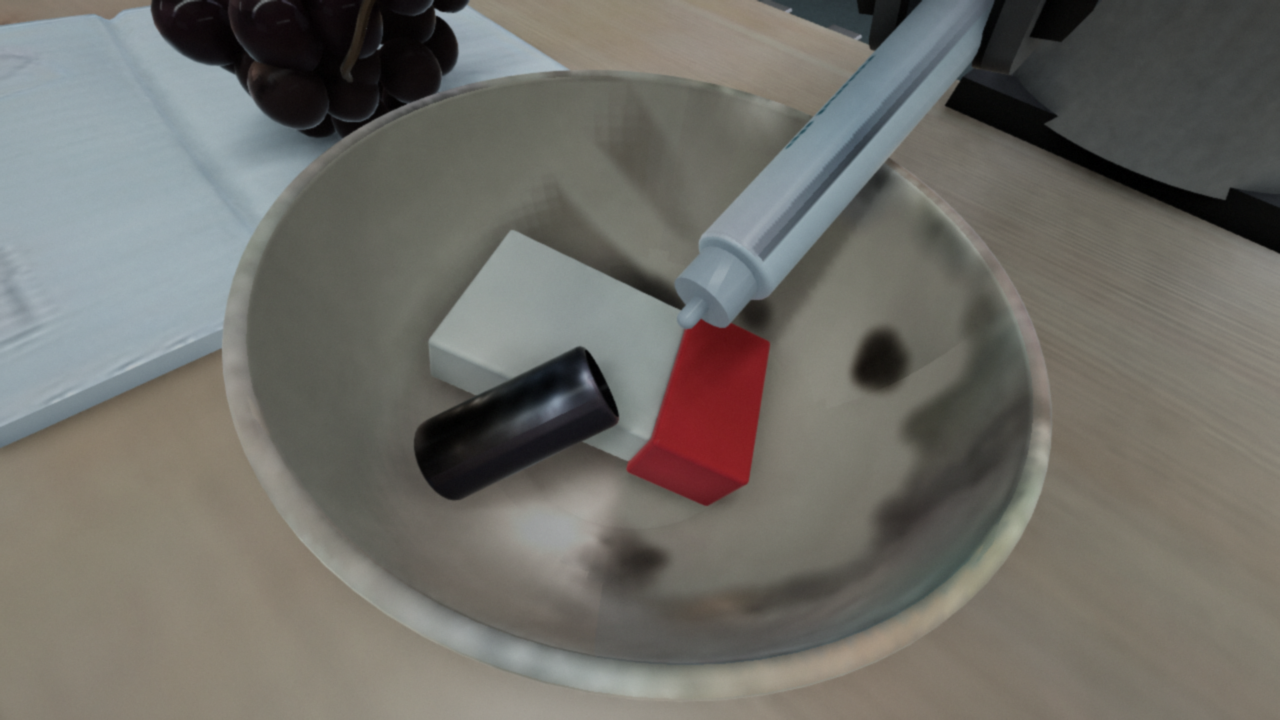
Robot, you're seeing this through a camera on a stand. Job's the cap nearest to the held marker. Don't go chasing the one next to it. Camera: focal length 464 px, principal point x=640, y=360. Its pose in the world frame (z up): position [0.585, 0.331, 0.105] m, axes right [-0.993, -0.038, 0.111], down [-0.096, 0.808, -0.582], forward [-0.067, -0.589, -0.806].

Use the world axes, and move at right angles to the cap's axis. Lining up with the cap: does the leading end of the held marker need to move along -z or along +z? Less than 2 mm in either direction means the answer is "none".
-z

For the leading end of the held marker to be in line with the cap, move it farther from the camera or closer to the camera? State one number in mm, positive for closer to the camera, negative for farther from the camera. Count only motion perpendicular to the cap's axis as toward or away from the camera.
-4.1

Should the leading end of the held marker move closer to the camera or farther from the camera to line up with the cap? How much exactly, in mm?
farther, 4.1 mm

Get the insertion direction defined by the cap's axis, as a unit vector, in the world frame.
[0.85, 0.37, -0.38]

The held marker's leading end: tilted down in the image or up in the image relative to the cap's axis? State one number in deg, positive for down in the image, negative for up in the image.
21.4

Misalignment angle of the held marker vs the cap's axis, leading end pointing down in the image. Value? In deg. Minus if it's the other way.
21.4

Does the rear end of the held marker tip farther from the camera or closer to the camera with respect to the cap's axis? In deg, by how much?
farther, 13.8°

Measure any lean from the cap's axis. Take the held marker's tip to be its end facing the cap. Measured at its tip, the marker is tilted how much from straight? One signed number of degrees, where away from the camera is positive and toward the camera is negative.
-13.8°

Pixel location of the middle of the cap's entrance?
x=601, y=383

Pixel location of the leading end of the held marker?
x=680, y=326

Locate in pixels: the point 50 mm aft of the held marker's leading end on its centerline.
x=857, y=129

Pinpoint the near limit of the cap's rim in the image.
x=597, y=385

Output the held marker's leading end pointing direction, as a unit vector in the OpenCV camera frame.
[-0.66, 0.73, -0.19]

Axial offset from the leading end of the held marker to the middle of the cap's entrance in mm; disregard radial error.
15.9 mm

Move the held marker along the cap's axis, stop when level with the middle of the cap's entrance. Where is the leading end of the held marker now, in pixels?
x=591, y=369
